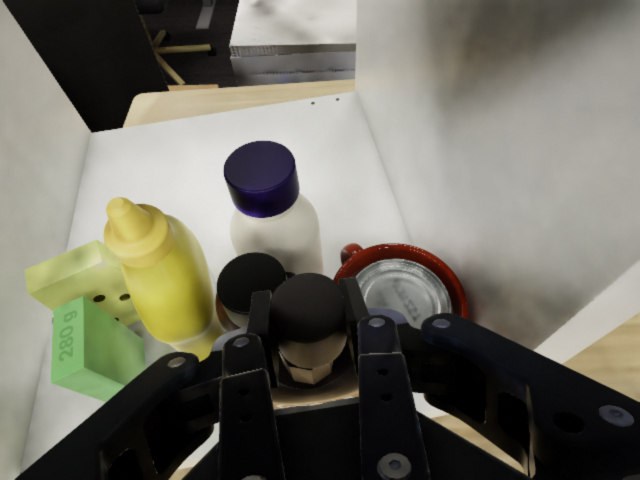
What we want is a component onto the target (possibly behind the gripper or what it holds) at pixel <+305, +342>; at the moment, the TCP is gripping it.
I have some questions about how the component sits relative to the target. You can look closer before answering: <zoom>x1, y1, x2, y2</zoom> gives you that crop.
<zoom>270, 270, 410, 410</zoom>
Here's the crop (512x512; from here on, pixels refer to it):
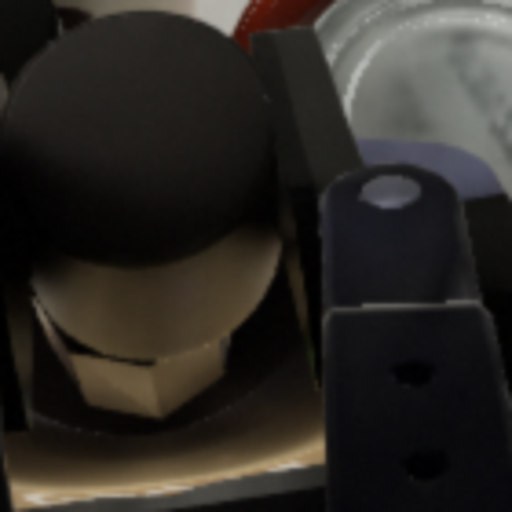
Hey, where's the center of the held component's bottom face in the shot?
(153, 233)
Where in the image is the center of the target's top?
(130, 264)
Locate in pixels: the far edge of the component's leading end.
(128, 120)
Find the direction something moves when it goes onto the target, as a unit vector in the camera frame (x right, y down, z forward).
[0.05, 0.56, 0.83]
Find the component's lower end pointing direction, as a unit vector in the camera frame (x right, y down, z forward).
[0.05, 0.61, 0.79]
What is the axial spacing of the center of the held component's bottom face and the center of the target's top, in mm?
9.0 mm
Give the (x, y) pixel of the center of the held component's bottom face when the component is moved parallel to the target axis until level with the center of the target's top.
(158, 260)
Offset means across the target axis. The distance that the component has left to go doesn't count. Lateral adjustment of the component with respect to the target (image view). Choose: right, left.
Left
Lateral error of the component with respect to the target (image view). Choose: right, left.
Right
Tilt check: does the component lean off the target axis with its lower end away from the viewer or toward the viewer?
Toward
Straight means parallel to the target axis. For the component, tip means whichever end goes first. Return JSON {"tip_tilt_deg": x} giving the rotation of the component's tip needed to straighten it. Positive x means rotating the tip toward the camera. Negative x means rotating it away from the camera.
{"tip_tilt_deg": -3.6}
